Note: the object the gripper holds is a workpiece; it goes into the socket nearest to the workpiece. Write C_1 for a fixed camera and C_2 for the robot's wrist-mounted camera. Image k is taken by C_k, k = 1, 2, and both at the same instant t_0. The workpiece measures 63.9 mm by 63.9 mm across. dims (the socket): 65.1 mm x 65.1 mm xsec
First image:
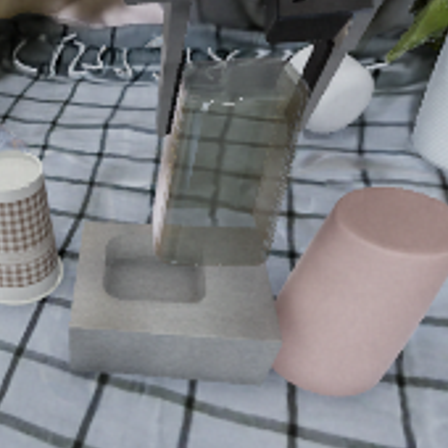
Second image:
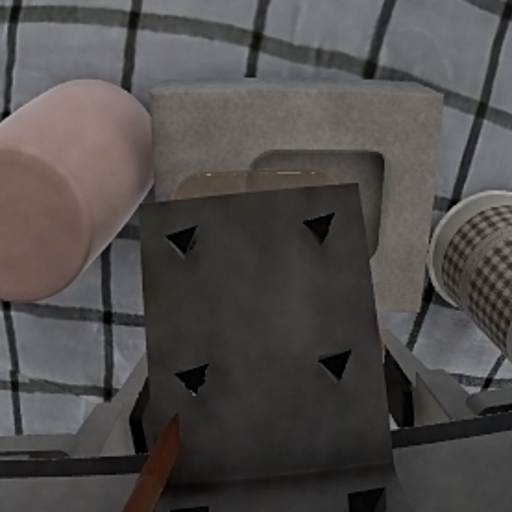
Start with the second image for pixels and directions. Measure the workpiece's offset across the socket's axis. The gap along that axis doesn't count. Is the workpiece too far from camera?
No

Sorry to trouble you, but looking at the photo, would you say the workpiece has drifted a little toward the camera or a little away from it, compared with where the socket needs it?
toward

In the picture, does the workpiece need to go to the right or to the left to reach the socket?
It needs to go to the right.

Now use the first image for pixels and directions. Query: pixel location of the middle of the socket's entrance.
[153, 266]

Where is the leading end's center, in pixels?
[206, 235]

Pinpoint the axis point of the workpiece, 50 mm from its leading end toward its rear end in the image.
[222, 157]

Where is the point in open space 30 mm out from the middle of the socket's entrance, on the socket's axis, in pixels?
[159, 231]

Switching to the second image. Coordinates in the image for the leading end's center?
[257, 246]

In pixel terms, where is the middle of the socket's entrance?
[320, 221]

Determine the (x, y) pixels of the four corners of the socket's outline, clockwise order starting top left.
[245, 149], [398, 151], [386, 287], [247, 289]

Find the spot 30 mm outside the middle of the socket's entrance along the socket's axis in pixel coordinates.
[329, 248]

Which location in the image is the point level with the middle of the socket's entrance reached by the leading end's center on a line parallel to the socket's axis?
[256, 220]

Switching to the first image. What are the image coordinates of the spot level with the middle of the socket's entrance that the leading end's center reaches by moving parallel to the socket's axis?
[197, 269]
